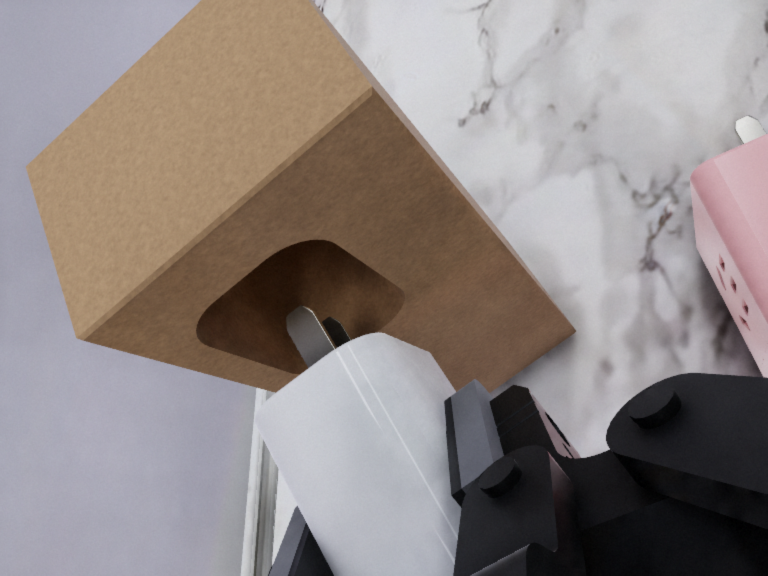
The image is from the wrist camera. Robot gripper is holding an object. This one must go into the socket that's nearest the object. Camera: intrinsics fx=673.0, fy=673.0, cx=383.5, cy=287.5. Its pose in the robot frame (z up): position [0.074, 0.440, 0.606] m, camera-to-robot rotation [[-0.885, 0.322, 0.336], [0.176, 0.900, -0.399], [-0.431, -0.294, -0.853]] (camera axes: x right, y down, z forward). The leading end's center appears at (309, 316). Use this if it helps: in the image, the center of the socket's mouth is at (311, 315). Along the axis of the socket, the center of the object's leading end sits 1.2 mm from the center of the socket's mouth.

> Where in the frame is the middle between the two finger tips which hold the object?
(419, 499)
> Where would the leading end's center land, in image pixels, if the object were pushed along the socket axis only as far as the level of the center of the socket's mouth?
(307, 311)
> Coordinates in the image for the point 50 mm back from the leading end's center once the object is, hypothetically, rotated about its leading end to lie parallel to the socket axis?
(435, 556)
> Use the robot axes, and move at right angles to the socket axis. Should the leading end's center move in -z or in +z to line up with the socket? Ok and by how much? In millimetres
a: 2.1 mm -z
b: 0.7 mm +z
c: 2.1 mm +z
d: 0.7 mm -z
a
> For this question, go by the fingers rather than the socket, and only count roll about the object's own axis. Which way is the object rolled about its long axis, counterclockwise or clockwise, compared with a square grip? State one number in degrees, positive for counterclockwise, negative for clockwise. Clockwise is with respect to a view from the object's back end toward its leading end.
-0.5
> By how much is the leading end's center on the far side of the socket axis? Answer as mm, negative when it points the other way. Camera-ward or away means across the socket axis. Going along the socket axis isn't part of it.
-2.1
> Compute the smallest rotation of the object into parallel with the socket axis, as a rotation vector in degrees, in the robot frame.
[7, 3, 0]
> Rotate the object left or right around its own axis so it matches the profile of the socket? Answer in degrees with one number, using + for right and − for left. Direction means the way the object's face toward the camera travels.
-2.1
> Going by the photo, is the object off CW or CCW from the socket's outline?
It's off 2.1° CW.
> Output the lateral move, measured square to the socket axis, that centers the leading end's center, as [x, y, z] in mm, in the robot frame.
[0.5, 0.2, -2.1]
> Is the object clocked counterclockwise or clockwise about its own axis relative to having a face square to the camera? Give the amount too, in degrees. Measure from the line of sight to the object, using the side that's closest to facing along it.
Counterclockwise, 17.1°
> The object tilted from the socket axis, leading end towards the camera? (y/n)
Yes
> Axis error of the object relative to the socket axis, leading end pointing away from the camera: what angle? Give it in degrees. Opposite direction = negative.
-7.3
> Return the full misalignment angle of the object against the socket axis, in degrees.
7.9°
